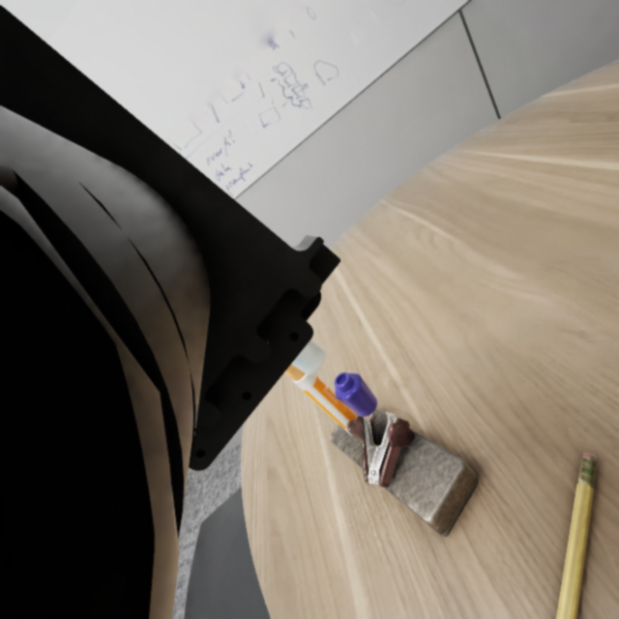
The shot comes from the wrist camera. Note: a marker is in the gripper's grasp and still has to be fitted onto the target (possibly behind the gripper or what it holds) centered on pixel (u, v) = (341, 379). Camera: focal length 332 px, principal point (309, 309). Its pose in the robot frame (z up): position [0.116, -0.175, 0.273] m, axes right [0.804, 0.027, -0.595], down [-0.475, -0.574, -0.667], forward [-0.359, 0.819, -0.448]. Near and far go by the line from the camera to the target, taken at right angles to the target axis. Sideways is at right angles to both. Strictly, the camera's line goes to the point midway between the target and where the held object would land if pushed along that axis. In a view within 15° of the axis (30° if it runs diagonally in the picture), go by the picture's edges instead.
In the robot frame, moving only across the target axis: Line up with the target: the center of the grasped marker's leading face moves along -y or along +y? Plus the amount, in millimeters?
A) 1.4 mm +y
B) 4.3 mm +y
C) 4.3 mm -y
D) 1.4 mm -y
C
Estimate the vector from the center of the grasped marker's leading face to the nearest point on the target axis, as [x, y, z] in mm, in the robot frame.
[6.7, -4.3, 0.0]
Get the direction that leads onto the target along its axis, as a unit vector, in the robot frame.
[0.00, 0.00, -1.00]
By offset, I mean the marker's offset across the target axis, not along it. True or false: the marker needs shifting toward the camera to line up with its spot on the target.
True
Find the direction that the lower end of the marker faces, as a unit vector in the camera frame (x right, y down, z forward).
[0.73, 0.56, 0.40]
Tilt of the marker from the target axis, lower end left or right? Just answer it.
Right
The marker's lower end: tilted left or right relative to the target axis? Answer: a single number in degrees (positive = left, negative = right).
-10
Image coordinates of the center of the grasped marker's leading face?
(315, 361)
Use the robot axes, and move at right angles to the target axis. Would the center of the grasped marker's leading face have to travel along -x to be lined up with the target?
No
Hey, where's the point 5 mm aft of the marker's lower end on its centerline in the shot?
(309, 357)
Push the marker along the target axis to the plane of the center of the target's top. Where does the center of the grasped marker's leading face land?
(331, 378)
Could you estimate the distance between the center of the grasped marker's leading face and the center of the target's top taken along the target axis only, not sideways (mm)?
16.9
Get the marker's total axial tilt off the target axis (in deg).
10
